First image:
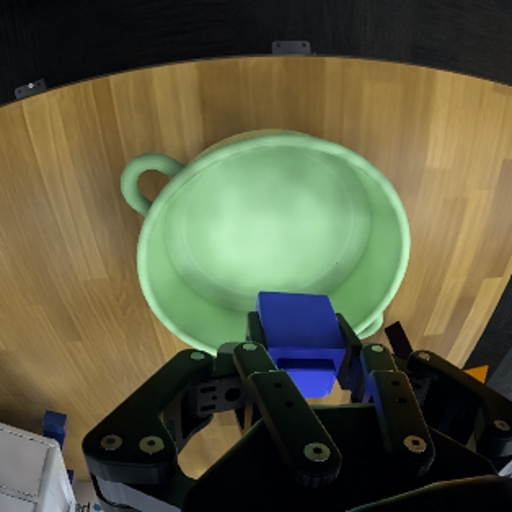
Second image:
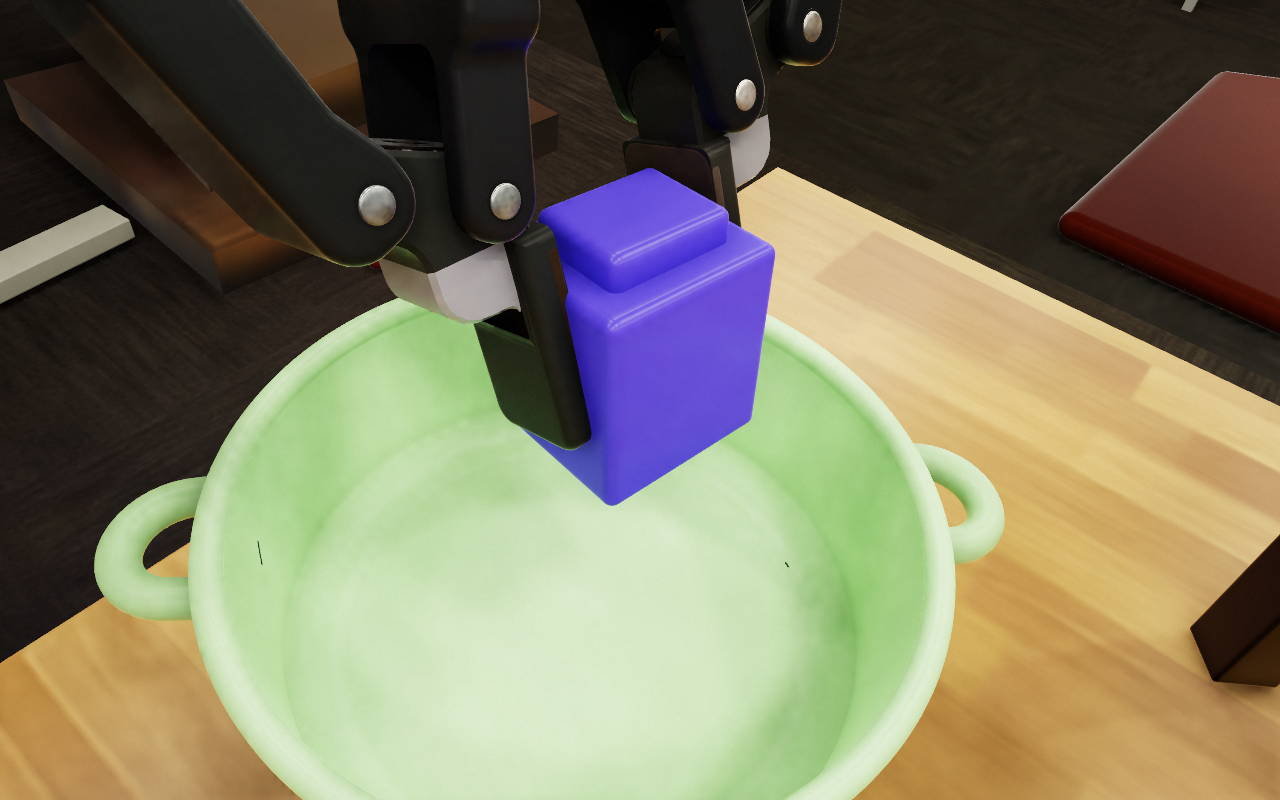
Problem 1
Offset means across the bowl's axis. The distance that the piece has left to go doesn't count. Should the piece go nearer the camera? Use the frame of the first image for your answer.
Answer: Yes

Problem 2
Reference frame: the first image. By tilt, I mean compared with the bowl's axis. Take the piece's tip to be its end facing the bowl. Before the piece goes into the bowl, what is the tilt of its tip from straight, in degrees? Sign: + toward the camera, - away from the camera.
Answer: -5°

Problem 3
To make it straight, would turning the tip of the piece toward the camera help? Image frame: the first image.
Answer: Yes

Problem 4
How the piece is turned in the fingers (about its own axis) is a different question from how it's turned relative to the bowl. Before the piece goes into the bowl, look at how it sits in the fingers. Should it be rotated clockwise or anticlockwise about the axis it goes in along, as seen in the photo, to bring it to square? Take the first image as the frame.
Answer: It should be rotated anticlockwise.
